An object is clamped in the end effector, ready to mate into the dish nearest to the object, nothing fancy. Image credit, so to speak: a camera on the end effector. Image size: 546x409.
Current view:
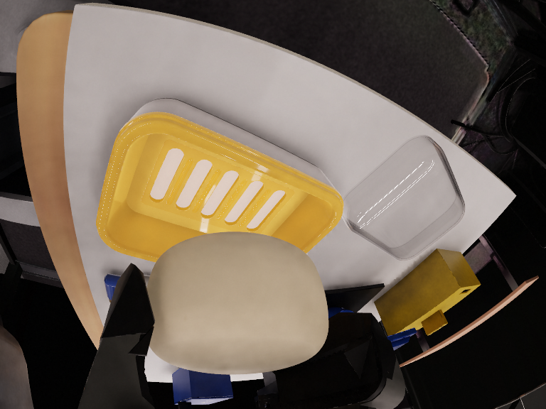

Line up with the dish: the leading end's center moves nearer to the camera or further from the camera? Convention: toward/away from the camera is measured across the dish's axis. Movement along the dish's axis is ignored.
further
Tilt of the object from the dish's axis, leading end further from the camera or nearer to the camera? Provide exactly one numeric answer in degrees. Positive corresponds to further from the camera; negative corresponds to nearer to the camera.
1
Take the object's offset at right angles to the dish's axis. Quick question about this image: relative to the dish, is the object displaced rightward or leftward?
It's displaced rightward.
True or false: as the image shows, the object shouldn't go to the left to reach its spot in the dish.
False
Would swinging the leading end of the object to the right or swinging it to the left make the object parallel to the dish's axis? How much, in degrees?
6 degrees left
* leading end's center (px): (234, 281)
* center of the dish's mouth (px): (221, 228)
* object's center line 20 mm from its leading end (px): (236, 326)
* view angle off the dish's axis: 48 degrees
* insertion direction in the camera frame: [-0.20, -0.68, 0.70]
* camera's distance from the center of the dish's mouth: 14.3 cm
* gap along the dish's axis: 40.6 mm
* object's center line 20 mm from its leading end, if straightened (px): (241, 326)
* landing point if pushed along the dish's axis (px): (226, 211)
